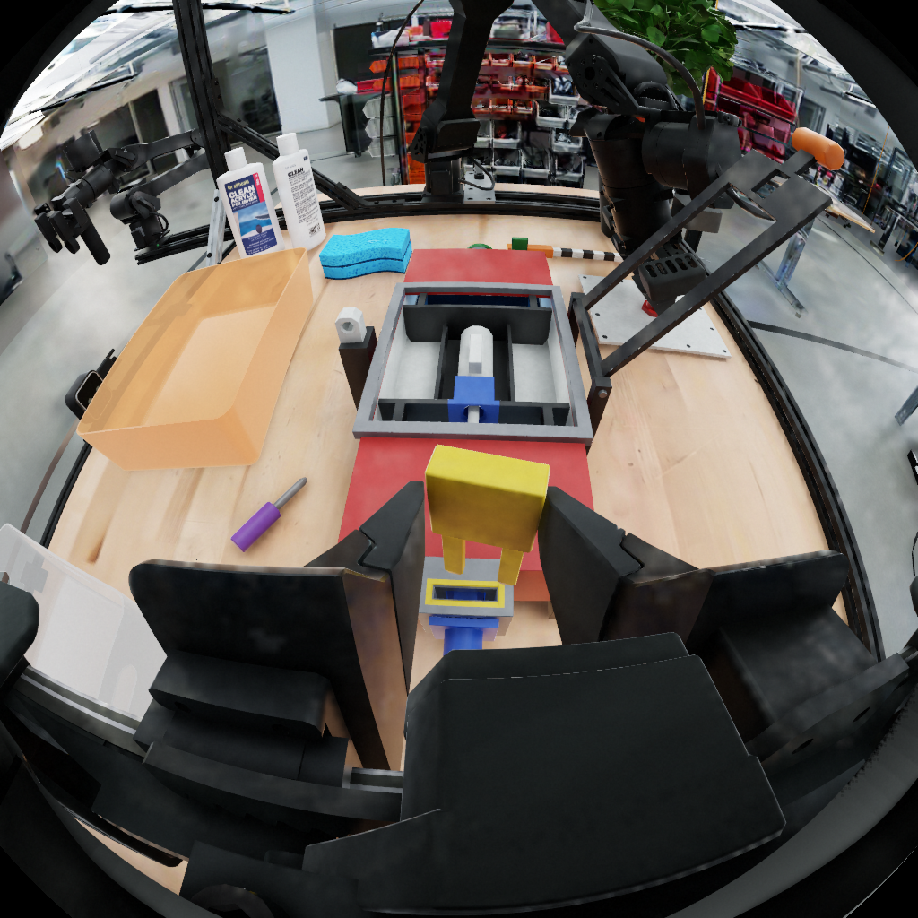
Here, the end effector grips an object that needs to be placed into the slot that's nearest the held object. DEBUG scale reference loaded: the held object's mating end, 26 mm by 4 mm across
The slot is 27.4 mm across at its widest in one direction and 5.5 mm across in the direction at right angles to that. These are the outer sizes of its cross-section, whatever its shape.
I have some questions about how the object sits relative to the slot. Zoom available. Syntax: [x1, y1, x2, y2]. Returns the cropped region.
[350, 420, 570, 640]
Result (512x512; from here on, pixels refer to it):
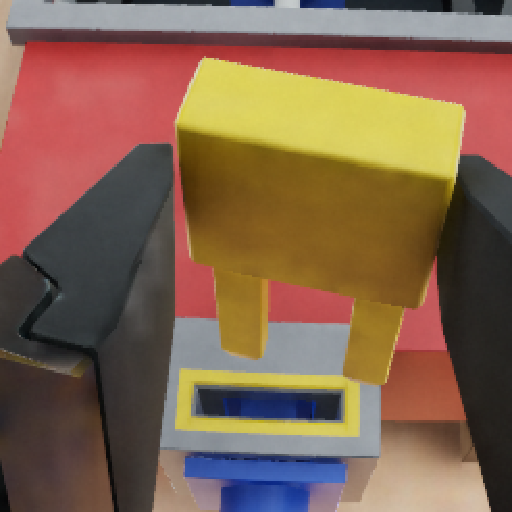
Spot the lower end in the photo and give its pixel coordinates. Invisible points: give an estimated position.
(304, 367)
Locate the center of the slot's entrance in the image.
(268, 403)
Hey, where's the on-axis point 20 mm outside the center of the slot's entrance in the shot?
(267, 369)
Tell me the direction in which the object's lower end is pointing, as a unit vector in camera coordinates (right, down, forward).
[0.01, 0.67, 0.74]
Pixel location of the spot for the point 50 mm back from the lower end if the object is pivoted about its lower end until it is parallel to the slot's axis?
(315, 221)
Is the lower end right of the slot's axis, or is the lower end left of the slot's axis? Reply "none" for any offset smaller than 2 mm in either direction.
Right
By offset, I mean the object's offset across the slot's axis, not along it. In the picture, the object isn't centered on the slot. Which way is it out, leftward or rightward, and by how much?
Rightward, 6 mm
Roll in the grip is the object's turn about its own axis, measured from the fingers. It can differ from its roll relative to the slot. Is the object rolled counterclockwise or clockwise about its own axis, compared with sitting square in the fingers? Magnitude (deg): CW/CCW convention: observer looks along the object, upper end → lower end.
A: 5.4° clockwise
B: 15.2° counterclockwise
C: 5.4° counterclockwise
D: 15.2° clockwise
D
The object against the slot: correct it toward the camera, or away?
away
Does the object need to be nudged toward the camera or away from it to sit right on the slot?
Away from it
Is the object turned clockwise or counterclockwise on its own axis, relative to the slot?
Clockwise
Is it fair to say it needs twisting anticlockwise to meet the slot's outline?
Yes
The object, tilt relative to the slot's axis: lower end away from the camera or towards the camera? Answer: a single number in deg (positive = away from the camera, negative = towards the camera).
-7.1
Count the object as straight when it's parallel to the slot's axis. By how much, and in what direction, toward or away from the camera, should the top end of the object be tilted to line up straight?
7.1° toward the camera
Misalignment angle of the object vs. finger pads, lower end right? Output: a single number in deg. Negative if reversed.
+1.4
